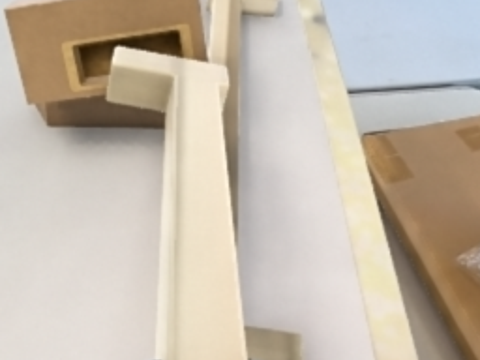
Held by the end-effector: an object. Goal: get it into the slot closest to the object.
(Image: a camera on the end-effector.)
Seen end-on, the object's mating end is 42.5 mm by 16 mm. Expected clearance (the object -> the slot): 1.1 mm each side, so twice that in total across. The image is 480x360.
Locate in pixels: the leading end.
(167, 74)

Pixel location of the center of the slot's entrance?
(128, 58)

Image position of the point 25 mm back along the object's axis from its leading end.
(165, 105)

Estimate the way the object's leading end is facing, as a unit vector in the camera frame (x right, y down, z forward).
[0.08, -0.52, 0.85]

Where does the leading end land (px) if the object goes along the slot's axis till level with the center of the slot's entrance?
(169, 59)

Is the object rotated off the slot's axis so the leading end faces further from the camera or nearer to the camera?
Nearer

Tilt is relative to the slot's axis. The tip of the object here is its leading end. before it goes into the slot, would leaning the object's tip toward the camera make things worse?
yes

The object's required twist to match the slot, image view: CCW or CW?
CCW

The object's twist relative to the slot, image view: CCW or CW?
CW

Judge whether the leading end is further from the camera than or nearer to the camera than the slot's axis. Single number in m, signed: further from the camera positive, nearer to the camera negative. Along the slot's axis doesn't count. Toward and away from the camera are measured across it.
-0.004

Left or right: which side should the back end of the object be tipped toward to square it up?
Left

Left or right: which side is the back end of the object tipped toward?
Right
